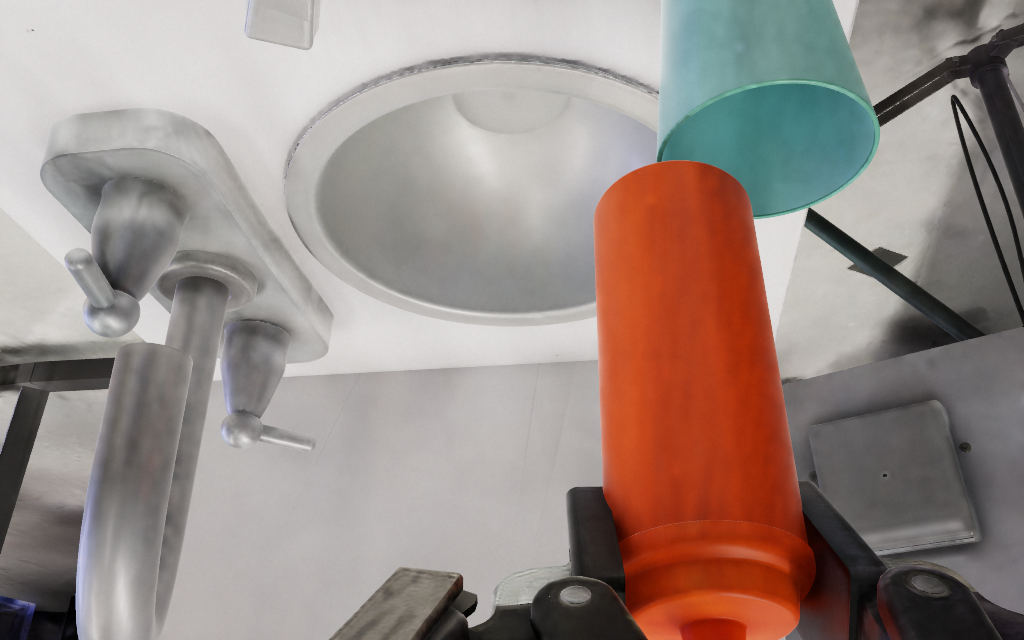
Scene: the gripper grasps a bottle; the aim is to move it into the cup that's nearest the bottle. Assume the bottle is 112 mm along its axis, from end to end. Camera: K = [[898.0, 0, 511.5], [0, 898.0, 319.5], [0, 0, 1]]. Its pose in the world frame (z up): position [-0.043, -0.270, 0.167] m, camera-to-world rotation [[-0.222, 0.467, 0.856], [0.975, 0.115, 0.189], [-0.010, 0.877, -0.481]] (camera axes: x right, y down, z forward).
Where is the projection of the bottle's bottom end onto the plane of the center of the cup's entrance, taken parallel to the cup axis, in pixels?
[667, 174]

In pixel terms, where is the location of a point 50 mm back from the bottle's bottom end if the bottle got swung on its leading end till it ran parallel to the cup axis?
[690, 423]

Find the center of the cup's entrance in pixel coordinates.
[765, 157]

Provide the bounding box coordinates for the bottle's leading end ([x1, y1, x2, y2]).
[593, 157, 750, 268]

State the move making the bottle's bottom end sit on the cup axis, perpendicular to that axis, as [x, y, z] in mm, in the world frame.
[-10.9, 19.1, 0.0]

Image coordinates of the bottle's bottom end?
[671, 216]

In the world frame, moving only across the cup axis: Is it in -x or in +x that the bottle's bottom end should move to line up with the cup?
-x

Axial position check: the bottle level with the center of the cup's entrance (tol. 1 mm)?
No

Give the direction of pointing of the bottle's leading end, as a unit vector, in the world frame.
[0.16, 0.06, -0.99]

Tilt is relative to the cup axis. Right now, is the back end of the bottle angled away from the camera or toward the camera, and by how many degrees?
Toward the camera, 10 degrees

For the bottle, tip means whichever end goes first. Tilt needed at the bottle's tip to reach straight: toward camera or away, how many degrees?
Toward, 10°

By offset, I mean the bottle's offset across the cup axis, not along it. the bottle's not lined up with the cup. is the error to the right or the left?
to the left

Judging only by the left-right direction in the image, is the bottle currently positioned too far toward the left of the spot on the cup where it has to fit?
Yes

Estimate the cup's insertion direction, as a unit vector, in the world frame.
[0.00, 0.00, -1.00]

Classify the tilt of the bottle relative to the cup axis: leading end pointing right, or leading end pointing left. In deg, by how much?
Left, 1°
